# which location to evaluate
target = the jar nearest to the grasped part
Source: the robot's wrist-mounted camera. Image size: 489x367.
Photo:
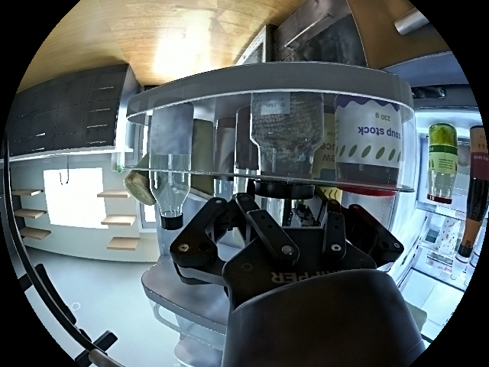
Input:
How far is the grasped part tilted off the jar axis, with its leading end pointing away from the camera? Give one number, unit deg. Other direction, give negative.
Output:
+5
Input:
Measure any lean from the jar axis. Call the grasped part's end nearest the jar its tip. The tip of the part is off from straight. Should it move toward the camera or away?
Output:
toward
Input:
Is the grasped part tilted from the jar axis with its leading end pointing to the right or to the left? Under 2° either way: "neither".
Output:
neither
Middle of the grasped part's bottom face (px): [284, 182]
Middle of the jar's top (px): [284, 180]
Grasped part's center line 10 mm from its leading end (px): [283, 193]
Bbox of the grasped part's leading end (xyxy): [253, 180, 314, 185]
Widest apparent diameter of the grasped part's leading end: 62 px
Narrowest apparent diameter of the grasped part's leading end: 3 px
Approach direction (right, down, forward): [0.05, -0.99, -0.14]
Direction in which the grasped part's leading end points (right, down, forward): [0.06, -1.00, -0.06]
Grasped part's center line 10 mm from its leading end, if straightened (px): [283, 193]
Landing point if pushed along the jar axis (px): [284, 180]
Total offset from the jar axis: 0.3 mm
